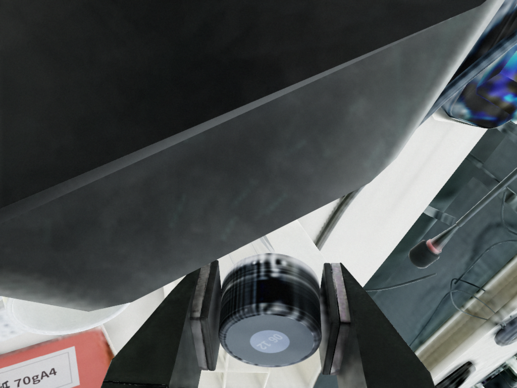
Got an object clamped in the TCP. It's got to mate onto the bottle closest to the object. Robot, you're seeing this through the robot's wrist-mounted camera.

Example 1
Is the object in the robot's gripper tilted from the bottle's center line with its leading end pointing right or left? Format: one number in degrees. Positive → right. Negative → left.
+22.8

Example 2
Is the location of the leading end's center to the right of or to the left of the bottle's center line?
Right

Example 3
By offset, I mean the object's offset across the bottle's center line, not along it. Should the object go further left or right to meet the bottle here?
left

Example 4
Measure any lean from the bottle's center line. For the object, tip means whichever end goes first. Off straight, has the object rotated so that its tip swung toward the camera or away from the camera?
Away from the camera

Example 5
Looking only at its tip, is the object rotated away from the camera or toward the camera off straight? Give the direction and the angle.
Away from the camera, 15.9°

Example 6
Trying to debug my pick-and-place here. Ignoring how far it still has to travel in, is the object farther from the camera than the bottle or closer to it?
Closer

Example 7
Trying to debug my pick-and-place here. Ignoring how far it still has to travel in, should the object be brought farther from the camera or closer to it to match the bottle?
Farther
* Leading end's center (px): (270, 286)
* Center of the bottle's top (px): (241, 265)
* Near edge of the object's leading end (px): (259, 252)
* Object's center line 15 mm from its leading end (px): (269, 326)
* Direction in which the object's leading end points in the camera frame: [0.04, -0.61, 0.80]
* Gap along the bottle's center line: 14.2 mm
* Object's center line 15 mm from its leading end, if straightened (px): (291, 325)
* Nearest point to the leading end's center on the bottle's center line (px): (257, 298)
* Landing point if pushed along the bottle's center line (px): (253, 253)
